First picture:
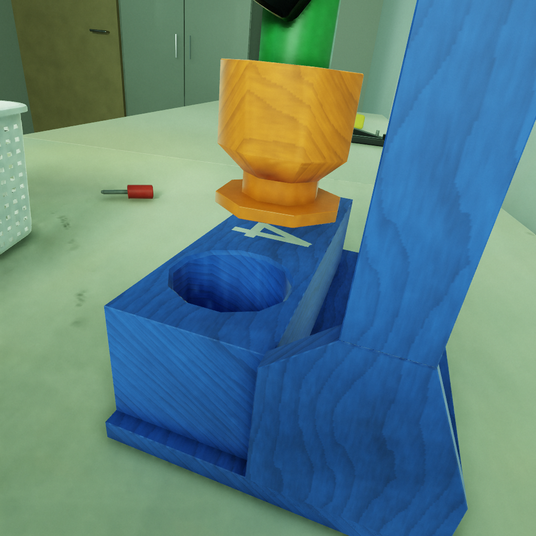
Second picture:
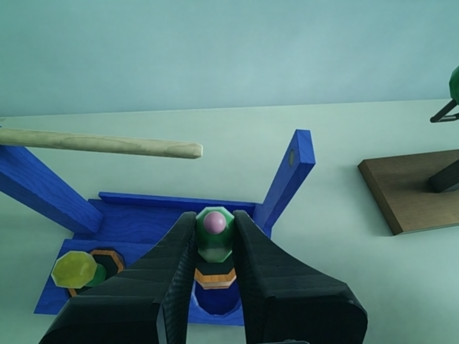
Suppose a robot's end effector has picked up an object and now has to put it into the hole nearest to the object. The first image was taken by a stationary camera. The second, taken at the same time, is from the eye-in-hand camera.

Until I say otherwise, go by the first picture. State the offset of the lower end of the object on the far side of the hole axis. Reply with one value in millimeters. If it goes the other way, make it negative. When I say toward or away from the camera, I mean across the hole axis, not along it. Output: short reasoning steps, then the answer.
Leading end at (278,205), hole at (232,276)
Gap along the axis ≈ 30.0 mm
Pushed straight in, it lands at (269,281)
Its miss has a component of 1.2 px closer to the camera
Scale that way ≈ 1.28 px/mm
Offset = 1.2 / 1.28 = 0.9 mm
So: -0.9
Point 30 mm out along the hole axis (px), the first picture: (237,200)
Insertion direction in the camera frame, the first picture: [-0.10, 0.88, 0.46]
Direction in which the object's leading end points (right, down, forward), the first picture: [-0.10, 0.89, 0.45]
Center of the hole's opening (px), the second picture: (218,283)
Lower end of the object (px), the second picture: (215,258)
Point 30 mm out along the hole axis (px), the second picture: (219,279)
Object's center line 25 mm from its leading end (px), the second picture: (215,251)
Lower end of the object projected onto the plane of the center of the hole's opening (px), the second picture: (215,265)
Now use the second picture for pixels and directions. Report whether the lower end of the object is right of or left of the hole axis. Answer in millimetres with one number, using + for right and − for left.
-3.0
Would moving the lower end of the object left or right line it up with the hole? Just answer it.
Right
